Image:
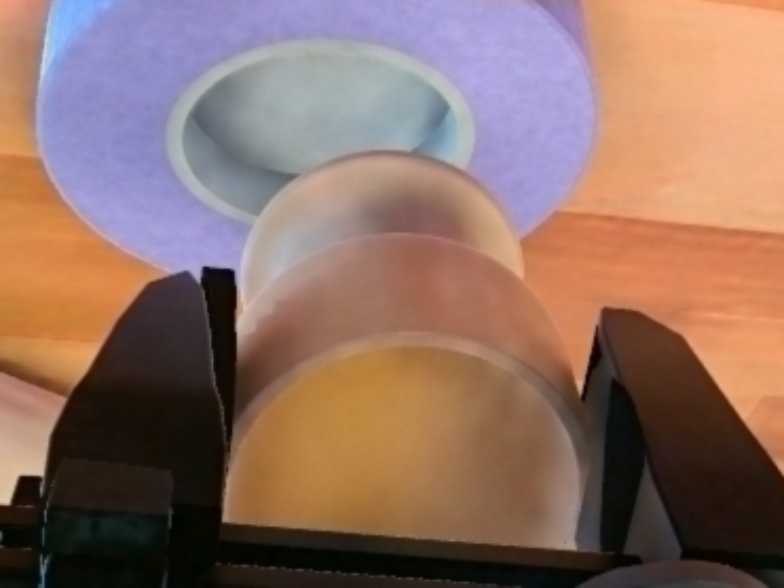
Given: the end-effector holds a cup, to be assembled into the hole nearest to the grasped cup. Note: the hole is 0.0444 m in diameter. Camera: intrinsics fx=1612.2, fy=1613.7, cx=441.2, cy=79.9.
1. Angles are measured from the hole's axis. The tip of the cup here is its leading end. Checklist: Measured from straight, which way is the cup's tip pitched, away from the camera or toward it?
The tip is pitched 27° away from the camera.
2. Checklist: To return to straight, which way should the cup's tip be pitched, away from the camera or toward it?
The tip should be pitched 27° toward the camera.
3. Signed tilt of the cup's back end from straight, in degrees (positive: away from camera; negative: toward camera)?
-27°
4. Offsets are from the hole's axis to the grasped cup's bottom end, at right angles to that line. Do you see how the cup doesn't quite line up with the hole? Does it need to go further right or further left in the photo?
It needs to go further left.
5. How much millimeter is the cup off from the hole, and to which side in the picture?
8.9 mm to the right
